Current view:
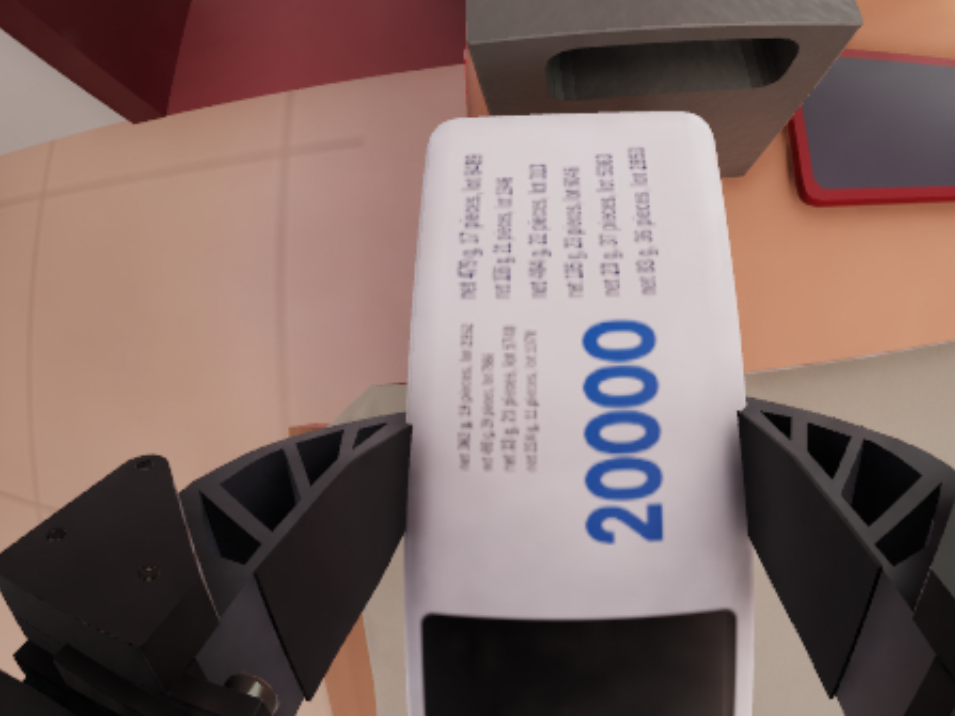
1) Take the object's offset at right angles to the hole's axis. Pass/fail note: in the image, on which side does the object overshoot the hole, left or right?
Left

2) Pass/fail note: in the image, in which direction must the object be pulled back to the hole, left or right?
Right

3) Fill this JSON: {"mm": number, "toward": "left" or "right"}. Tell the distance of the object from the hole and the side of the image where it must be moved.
{"mm": 29, "toward": "right"}

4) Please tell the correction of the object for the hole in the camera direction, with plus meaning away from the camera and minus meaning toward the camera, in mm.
+8 mm

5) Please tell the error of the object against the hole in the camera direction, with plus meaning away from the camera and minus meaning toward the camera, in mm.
-8 mm

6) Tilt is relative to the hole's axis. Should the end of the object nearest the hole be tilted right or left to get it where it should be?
left

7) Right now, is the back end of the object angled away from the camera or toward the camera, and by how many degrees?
Toward the camera, 9 degrees

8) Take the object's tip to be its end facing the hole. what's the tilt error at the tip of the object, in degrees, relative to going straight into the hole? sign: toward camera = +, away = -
-9°

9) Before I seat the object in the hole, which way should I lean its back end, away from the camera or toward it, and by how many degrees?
Away from the camera, by 9 degrees.
